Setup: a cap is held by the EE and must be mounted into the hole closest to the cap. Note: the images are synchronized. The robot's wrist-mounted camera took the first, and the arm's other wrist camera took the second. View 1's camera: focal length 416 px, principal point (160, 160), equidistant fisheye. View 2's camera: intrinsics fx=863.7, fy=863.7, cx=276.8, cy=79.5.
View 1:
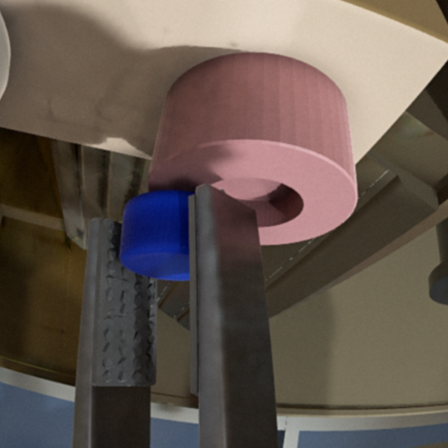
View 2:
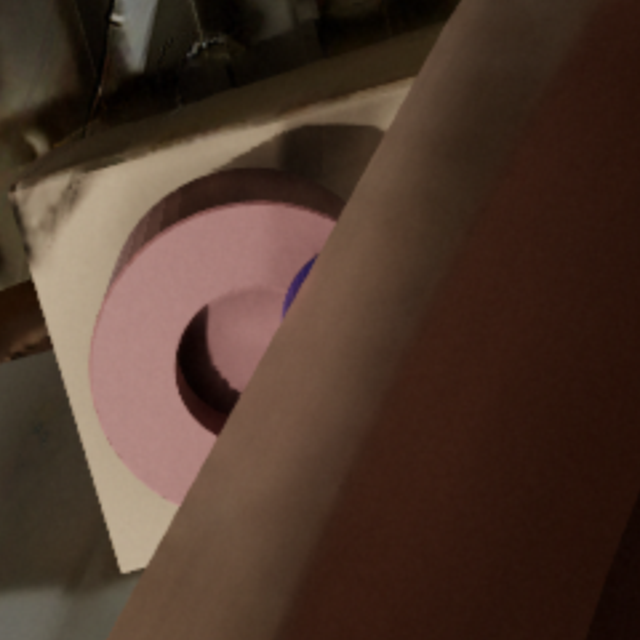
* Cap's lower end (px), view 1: (175, 214)
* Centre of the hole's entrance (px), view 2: (258, 366)
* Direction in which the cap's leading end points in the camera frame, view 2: [0.02, -0.12, 0.99]

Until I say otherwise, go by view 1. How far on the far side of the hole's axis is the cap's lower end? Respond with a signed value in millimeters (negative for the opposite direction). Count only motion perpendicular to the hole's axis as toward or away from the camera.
1.1
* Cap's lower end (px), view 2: (365, 320)

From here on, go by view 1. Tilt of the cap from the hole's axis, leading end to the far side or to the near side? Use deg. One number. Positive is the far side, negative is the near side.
-1

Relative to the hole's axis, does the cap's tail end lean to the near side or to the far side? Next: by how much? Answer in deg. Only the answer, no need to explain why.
1° to the far side
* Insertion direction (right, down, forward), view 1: [0.17, -0.83, 0.53]
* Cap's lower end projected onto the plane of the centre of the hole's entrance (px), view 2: (360, 309)
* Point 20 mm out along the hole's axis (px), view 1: (246, 267)
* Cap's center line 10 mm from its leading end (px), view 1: (174, 245)

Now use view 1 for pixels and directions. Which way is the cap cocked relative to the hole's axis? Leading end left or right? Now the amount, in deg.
6° left

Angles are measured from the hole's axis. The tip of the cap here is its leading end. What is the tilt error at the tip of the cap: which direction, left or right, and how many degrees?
Left, 6°
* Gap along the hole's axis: 5.5 mm
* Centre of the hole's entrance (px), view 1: (251, 205)
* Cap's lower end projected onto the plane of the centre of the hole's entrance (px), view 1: (178, 198)
